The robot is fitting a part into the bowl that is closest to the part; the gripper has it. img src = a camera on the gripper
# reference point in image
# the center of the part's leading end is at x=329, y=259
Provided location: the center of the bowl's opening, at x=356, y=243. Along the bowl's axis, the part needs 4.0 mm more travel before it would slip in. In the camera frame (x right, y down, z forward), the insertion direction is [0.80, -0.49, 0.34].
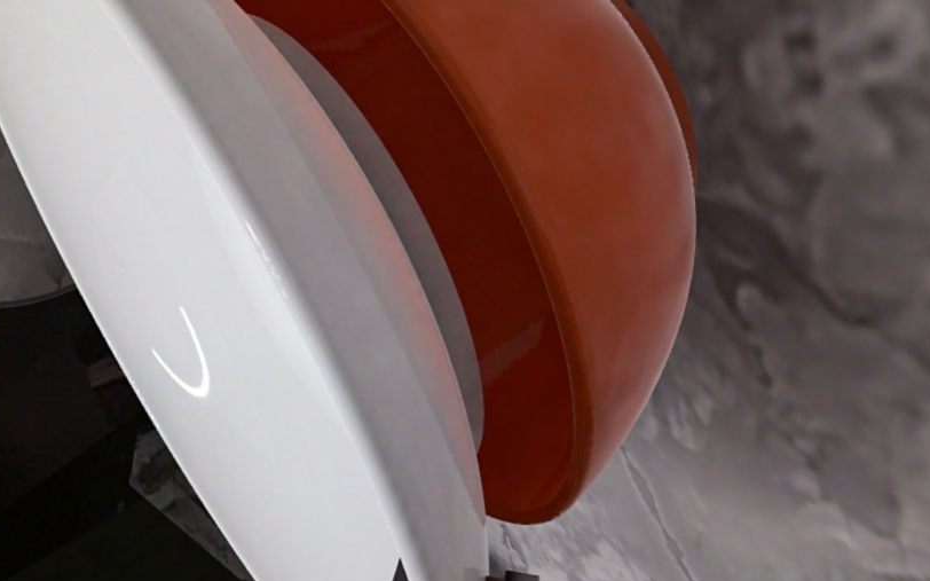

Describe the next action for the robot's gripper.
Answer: Shift the part 4.9 mm nearer to the camera. Then push it straight in.
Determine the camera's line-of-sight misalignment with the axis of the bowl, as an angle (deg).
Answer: 70°
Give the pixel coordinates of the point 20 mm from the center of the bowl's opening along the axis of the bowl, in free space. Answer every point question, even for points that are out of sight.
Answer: x=257, y=298
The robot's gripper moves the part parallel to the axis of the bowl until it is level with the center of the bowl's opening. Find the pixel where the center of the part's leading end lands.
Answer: x=348, y=249
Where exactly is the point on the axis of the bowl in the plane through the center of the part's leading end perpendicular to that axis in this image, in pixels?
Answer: x=337, y=254
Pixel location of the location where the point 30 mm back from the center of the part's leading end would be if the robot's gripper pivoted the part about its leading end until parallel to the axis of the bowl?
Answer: x=179, y=342
